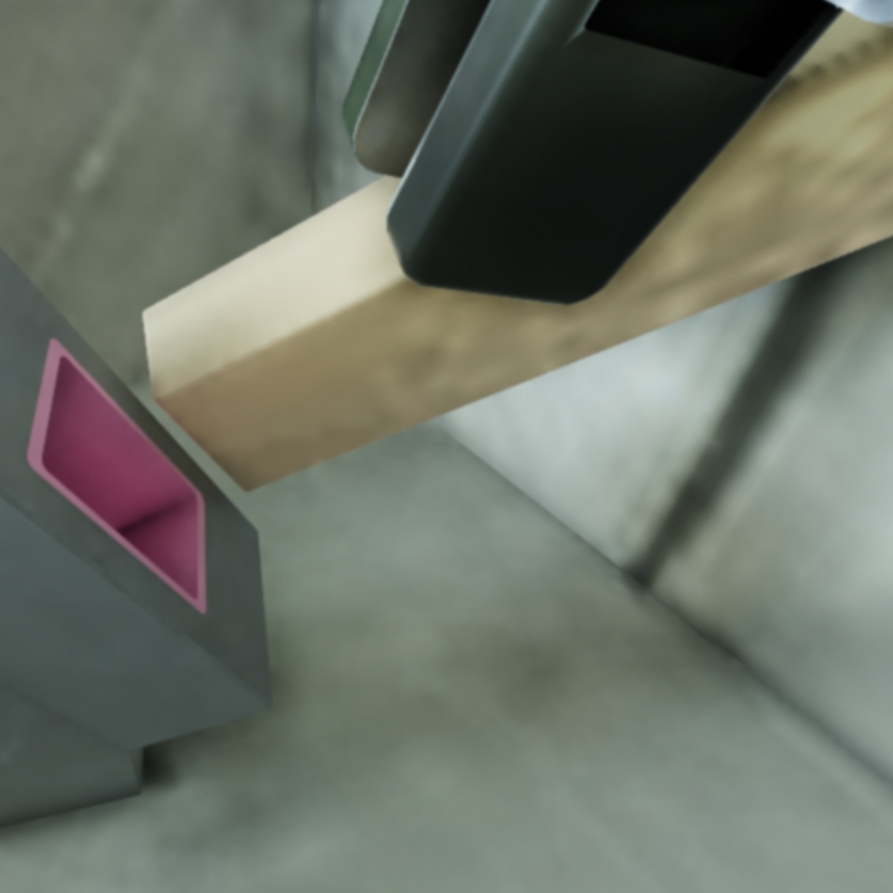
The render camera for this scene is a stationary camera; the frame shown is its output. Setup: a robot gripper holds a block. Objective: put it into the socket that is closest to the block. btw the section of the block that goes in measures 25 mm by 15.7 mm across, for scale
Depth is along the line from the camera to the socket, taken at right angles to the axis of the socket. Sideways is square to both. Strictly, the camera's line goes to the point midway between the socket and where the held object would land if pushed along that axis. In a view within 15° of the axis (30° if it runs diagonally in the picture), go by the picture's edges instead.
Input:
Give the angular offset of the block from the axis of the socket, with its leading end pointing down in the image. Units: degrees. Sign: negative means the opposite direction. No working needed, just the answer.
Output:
-1.1

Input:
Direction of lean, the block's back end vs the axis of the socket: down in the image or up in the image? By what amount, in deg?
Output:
down, 1.1°

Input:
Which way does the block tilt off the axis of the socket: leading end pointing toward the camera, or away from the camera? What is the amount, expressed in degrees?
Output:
toward, 2.4°

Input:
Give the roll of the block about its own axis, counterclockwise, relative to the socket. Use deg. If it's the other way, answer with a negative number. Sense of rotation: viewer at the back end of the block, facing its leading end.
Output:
10.8

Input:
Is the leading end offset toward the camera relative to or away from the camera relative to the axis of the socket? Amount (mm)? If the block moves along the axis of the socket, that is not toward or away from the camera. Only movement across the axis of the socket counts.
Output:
away, 21.8 mm

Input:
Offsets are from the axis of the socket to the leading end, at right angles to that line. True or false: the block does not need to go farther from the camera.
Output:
True

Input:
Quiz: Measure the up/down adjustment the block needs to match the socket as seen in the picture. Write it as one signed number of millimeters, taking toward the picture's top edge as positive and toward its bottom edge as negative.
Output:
-4.4 mm

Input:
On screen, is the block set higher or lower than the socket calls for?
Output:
higher
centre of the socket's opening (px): (132, 482)
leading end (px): (195, 408)
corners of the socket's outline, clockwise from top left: (59, 350), (197, 494), (199, 603), (40, 465)
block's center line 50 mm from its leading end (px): (599, 207)
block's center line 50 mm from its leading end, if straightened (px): (600, 196)
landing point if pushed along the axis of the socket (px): (181, 416)
